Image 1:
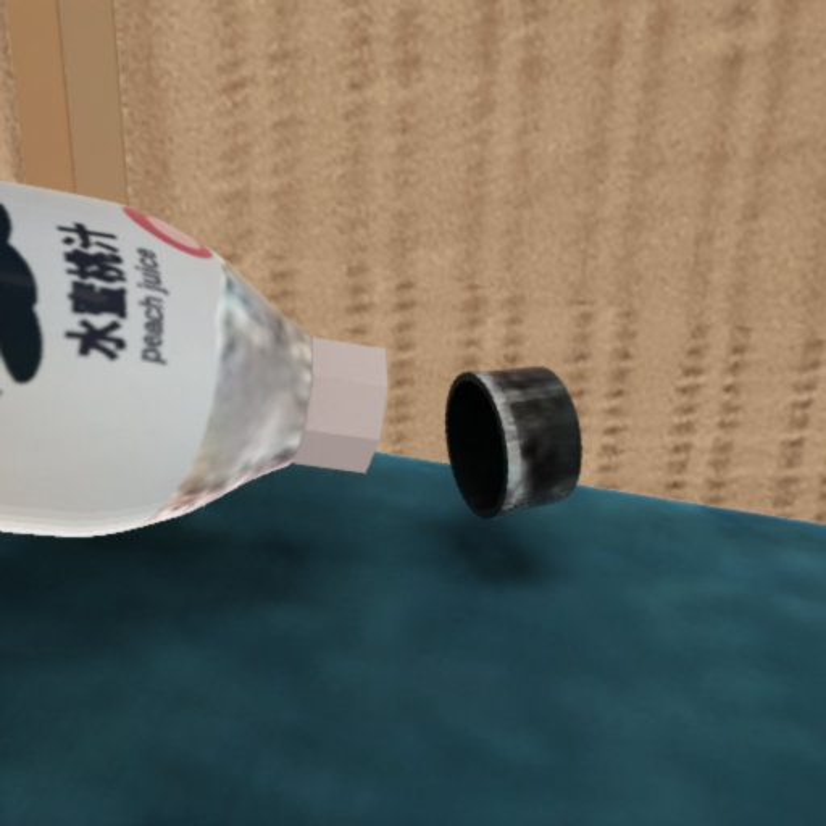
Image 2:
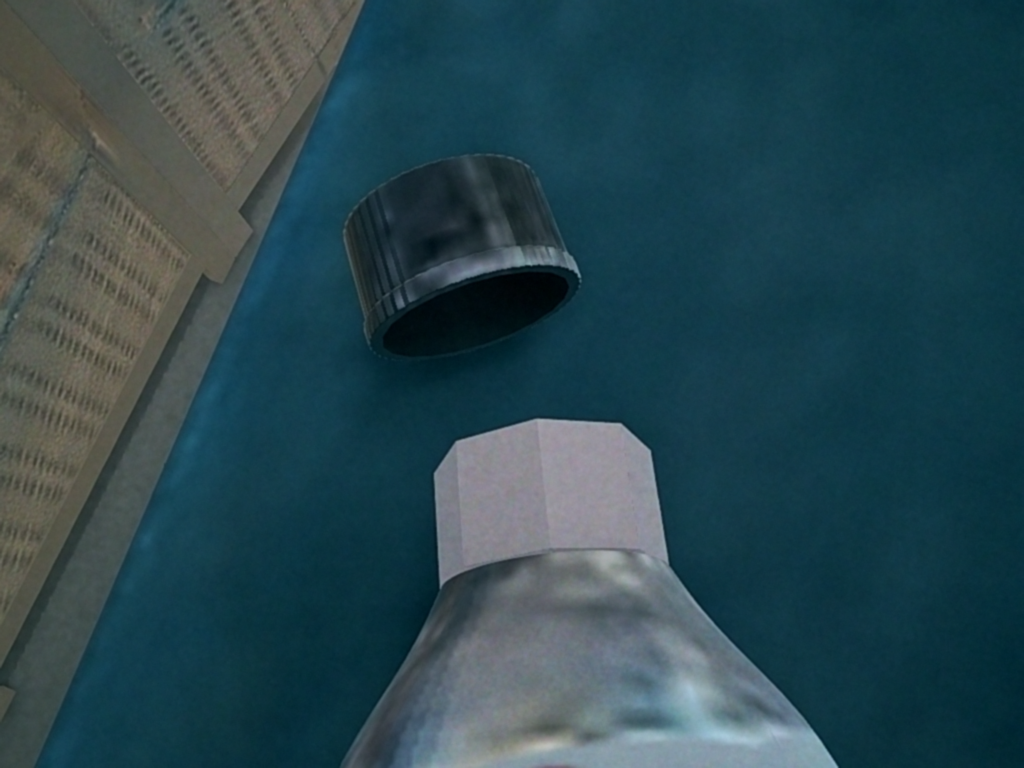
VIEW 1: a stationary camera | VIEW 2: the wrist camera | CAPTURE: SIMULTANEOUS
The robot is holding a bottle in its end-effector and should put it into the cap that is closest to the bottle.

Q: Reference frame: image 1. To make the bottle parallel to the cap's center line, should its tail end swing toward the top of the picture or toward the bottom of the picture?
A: down
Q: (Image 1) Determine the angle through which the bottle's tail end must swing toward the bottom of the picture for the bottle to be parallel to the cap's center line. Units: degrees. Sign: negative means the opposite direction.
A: 16
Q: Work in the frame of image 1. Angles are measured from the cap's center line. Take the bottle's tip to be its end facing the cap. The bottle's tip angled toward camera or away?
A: toward
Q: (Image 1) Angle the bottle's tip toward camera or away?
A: away
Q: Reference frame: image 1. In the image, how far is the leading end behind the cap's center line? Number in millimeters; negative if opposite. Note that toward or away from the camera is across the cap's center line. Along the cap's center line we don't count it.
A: -8.5
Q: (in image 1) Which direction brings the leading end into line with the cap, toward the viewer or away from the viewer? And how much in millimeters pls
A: away, 8.5 mm
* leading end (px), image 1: (369, 409)
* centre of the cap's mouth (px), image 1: (475, 445)
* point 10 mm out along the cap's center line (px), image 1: (433, 452)
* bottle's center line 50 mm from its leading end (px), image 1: (129, 375)
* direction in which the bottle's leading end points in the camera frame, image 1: [0.96, 0.14, 0.26]
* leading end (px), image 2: (541, 461)
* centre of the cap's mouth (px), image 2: (476, 316)
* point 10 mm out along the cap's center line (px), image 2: (497, 377)
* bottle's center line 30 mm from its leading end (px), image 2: (568, 703)
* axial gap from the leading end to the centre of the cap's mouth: 26.2 mm
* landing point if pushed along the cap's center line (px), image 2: (480, 280)
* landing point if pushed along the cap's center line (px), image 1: (482, 392)
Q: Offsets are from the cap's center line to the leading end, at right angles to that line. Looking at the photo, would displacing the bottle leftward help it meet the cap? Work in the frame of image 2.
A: Yes
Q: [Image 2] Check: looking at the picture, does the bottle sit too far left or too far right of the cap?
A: Too far right
